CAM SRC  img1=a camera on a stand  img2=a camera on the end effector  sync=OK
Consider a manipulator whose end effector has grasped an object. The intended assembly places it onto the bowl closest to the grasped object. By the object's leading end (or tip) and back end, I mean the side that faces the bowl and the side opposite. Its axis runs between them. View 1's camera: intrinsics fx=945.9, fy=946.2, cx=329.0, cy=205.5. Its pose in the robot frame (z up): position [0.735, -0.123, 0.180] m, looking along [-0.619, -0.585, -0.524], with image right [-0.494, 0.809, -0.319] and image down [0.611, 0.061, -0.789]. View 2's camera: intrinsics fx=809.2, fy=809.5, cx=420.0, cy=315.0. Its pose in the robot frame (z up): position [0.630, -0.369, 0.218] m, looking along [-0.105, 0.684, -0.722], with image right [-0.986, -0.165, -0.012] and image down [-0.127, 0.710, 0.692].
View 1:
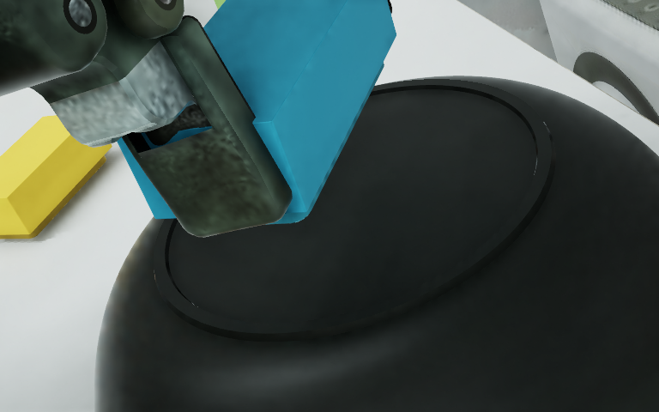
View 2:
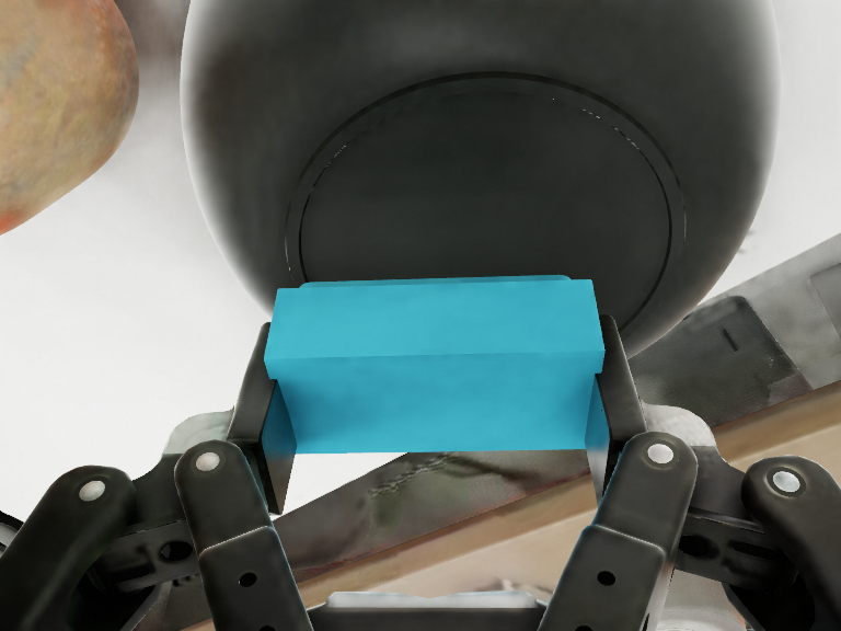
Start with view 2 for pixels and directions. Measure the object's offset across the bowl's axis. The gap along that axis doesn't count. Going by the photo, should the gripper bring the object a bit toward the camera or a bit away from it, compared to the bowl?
A bit away from the camera, 0.8 mm.
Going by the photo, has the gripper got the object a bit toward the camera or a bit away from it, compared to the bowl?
A bit toward the camera, 0.8 mm.
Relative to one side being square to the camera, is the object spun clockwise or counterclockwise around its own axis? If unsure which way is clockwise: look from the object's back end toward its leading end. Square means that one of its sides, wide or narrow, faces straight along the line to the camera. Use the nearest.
Counterclockwise
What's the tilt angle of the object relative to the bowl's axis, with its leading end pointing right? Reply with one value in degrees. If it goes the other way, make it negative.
+0.5
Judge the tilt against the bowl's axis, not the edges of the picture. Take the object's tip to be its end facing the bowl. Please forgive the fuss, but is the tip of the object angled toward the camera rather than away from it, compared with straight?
Yes
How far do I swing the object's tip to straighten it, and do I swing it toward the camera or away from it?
2.3°, away from the camera
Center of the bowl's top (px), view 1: [345, 191]
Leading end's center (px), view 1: [293, 138]
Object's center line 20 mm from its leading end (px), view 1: [262, 54]
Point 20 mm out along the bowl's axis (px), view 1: [317, 118]
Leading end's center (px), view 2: [436, 320]
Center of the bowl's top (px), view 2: [483, 256]
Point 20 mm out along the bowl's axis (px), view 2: [487, 313]
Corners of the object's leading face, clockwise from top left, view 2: [295, 281], [574, 272], [565, 356], [314, 362]
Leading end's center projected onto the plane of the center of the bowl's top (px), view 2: [436, 256]
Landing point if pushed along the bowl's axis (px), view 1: [327, 222]
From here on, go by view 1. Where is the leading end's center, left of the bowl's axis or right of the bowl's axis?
Left
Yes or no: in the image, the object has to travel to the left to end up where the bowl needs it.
No
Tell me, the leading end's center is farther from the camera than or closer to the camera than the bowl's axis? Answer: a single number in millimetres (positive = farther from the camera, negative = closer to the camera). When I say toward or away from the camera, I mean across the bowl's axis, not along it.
-9.4
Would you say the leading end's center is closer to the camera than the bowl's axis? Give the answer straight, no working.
Yes
